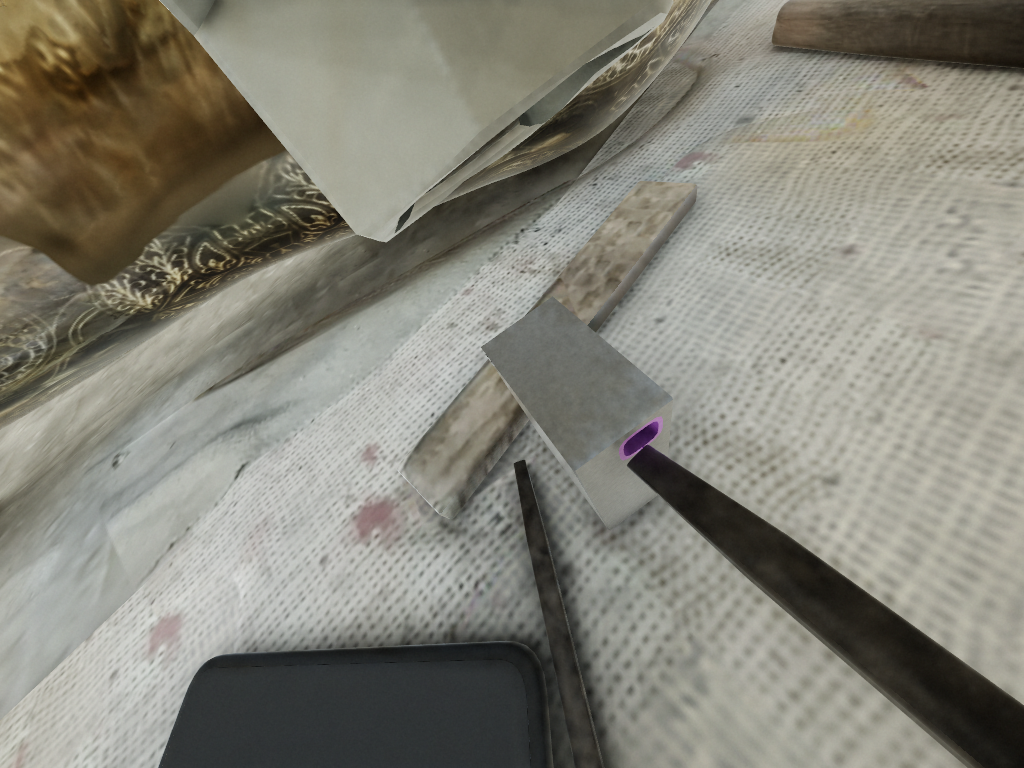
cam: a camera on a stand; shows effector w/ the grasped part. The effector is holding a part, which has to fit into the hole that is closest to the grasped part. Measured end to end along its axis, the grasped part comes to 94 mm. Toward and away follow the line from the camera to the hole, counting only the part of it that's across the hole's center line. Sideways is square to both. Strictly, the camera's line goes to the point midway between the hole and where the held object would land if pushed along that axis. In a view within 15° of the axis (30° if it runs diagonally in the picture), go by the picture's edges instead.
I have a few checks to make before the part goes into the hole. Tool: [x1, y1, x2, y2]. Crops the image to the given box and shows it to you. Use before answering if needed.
[550, 410, 800, 660]
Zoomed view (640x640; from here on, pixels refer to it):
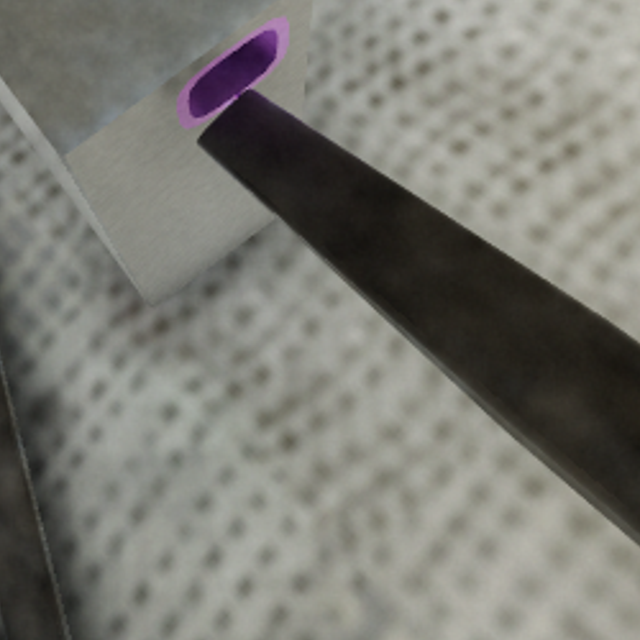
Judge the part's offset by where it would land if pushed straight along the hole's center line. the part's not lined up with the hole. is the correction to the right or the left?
to the right
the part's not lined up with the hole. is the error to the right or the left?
to the left
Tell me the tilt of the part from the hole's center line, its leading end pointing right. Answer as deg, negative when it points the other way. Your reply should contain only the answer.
-9
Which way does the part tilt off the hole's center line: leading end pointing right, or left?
Left
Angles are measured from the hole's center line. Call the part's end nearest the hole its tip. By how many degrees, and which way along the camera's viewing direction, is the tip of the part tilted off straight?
3° away from the camera
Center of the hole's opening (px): x=233, y=75
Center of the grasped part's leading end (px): x=224, y=116
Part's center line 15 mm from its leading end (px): x=390, y=247
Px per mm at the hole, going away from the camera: 3.7
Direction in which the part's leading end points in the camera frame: [-0.56, -0.49, 0.67]
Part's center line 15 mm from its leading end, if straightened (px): x=368, y=270
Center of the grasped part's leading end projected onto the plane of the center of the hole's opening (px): x=202, y=93
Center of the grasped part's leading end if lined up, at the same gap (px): x=255, y=97
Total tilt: 9 degrees
